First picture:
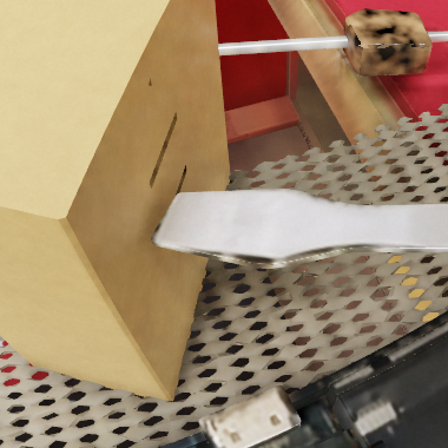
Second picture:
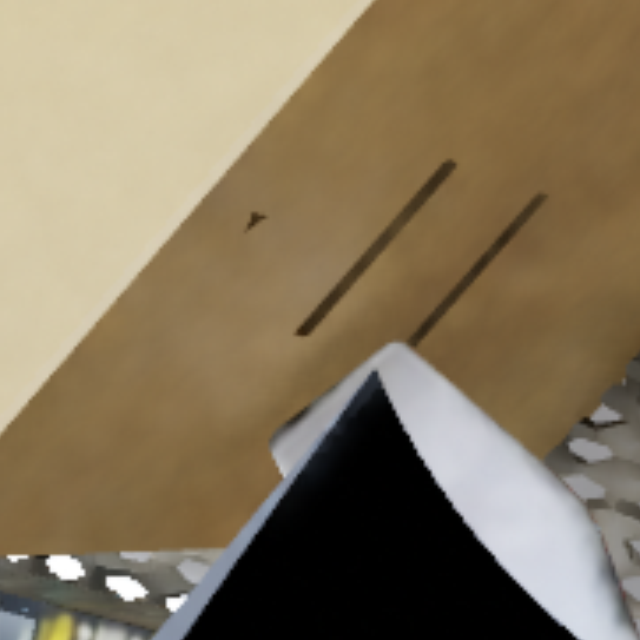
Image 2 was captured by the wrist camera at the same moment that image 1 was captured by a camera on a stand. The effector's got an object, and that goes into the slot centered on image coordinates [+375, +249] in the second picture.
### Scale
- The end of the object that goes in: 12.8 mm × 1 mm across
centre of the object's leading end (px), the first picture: [159, 218]
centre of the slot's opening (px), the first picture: [164, 148]
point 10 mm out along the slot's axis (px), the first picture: [232, 158]
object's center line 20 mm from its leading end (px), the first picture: [305, 225]
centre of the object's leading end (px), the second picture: [325, 385]
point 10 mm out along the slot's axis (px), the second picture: [487, 372]
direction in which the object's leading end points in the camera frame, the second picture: [-0.63, -0.58, 0.52]
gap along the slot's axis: 1.3 mm
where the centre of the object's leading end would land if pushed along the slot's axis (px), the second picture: [312, 369]
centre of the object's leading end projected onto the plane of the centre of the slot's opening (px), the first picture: [150, 216]

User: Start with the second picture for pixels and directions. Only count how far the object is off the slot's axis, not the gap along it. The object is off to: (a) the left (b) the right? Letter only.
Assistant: a

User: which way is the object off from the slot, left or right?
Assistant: left

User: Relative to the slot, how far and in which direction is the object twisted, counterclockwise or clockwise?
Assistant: It's twisted 12° clockwise.

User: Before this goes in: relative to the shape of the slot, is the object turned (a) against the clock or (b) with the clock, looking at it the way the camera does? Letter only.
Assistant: b

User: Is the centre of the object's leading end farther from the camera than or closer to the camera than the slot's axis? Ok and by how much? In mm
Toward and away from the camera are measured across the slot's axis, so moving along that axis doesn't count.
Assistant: 6.7 mm farther

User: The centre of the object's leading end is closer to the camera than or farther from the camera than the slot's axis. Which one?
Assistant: farther

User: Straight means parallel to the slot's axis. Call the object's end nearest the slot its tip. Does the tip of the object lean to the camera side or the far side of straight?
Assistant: It leans to the far side, by 8°.

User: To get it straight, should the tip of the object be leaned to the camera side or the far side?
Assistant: Lean it 8° to the camera side.
